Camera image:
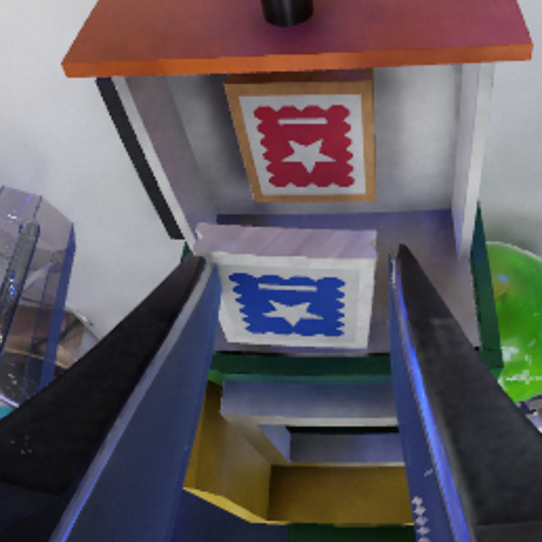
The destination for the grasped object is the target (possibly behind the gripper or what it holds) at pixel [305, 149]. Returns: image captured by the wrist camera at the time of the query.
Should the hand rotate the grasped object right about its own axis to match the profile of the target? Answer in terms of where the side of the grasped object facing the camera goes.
No
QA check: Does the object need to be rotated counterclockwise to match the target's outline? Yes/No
Yes
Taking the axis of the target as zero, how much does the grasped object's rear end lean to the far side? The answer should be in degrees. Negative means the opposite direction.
+1
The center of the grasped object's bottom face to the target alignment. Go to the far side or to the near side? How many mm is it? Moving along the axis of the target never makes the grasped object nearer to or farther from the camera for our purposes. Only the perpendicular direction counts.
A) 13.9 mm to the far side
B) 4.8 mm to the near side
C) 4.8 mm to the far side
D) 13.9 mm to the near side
B
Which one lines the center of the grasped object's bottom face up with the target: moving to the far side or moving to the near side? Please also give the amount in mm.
Near side, 4.8 mm
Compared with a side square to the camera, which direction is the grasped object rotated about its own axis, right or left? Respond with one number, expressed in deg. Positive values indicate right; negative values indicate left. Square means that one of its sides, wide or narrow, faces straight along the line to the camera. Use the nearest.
-5
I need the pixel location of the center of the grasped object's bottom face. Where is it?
(292, 282)
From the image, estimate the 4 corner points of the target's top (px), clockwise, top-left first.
(222, 82), (373, 80), (374, 203), (252, 202)
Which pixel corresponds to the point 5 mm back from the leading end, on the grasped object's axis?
(291, 304)
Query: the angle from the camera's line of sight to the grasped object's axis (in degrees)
63°
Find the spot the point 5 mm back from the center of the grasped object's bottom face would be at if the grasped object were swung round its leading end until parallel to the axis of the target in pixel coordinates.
(290, 304)
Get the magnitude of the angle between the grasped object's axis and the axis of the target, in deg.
1°
